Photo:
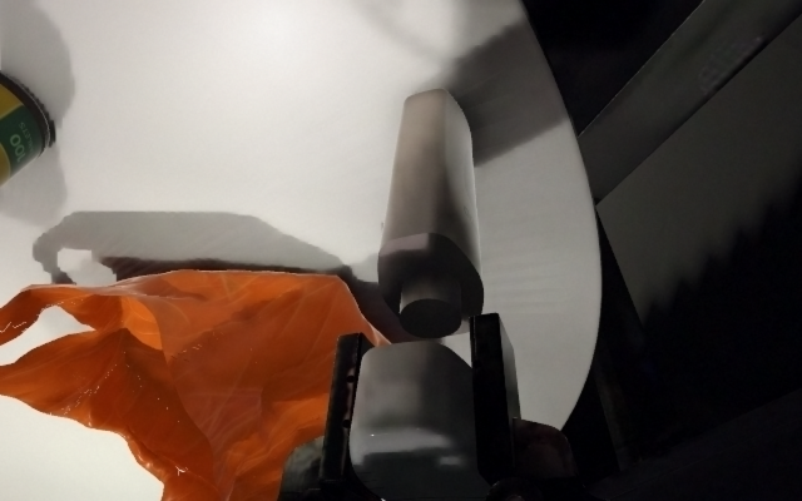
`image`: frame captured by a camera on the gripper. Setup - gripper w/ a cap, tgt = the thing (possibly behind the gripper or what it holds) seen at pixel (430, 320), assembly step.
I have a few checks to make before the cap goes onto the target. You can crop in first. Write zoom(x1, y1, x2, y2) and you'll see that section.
zoom(270, 181, 590, 501)
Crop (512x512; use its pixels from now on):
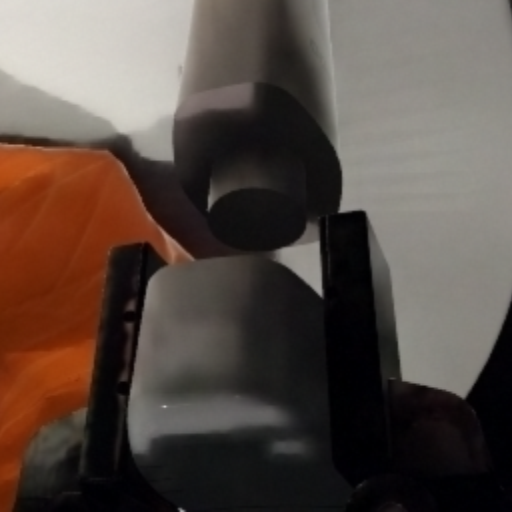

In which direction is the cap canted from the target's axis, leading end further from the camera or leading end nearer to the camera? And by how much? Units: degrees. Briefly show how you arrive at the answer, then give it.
Leading end at (251, 342)
20 mm back along its center line: (243, 470)
If it were straight, that would be at (244, 469)
The difference has a component of 1.0 px further from the camera
At about 3.09 px/mm, that's 1.0 / 3.09 = 0.3 mm
Its back end leans asin(0.3 / 20) = 1° that way, so its leading end points nearer to the camera
=> Nearer, 1 deg
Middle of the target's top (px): (256, 222)
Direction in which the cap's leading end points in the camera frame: [0.09, -0.68, 0.73]
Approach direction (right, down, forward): [0.08, -0.67, 0.74]
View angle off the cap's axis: 60 deg
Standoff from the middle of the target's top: 23.3 mm
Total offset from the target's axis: 1.6 mm
